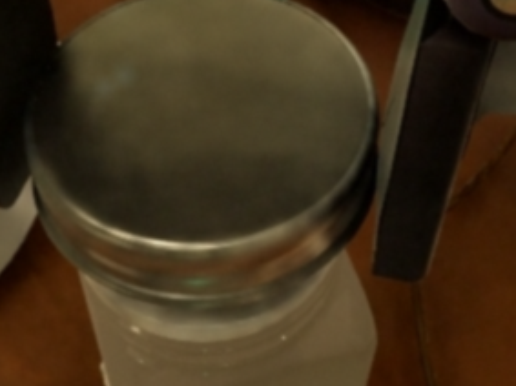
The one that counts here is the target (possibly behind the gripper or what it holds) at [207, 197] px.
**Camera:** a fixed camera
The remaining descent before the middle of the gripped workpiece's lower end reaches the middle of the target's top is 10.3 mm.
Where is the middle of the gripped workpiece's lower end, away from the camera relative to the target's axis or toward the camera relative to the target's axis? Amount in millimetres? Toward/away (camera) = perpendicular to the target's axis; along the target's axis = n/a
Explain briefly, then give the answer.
Lower end at (206, 158), target at (207, 197)
Gap along the axis ≈ 10.3 mm
Pushed straight on, it lands at (211, 200)
Its miss has a component of 3.0 px toward the camera
Scale that way ≈ 6.08 px/mm
Offset = 3.0 / 6.08 = 0.5 mm
So: Toward, 0.5 mm
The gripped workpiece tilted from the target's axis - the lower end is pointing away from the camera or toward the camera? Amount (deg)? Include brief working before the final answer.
If it were straight, the gripped workpiece would be seen about 34° from end-on
It's seen about 38° from end-on
Its top leans 38 - 34 = 4° away from the camera, so its lower end points toward the camera
So: Toward, 4°
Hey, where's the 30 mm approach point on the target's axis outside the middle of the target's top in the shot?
(191, 57)
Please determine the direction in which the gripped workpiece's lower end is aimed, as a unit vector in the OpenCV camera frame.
[0.00, 0.59, 0.81]
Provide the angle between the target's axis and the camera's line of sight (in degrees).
32°
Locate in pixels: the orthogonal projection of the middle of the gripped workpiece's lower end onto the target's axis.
(202, 156)
